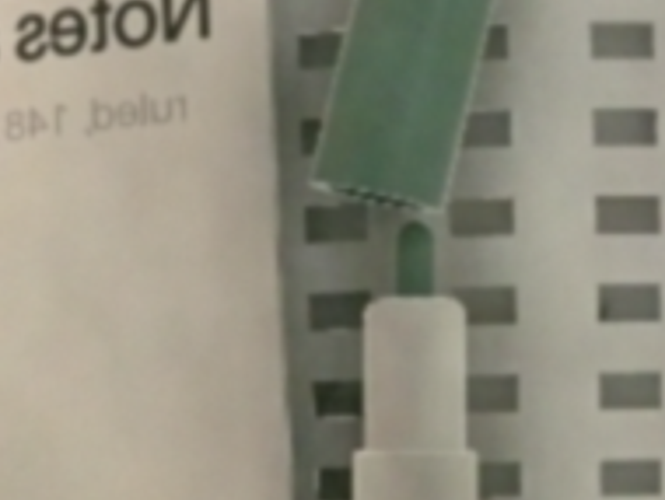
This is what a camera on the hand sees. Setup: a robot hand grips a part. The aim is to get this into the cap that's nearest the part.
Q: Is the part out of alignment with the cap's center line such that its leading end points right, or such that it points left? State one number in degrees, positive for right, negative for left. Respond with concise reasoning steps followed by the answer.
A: Leading end at (414, 222)
20 mm back along its center line: (415, 420)
If it were straight, that would be at (370, 415)
The difference has a component of 44.6 px right
At about 9.99 px/mm, that's 44.6 / 9.99 = 4.5 mm
Its rear end leans asin(4.5 / 20) = 13° that way, so its leading end points left
=> -13
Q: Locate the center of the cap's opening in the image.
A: (376, 197)
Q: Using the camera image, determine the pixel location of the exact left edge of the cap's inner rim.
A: (325, 186)
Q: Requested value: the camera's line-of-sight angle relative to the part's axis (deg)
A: 81°
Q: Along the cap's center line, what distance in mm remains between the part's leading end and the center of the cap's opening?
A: 1.6 mm
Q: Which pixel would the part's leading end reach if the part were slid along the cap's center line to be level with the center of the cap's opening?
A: (418, 206)
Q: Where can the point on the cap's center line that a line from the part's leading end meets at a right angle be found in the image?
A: (372, 213)
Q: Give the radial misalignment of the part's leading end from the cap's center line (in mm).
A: 4.4 mm
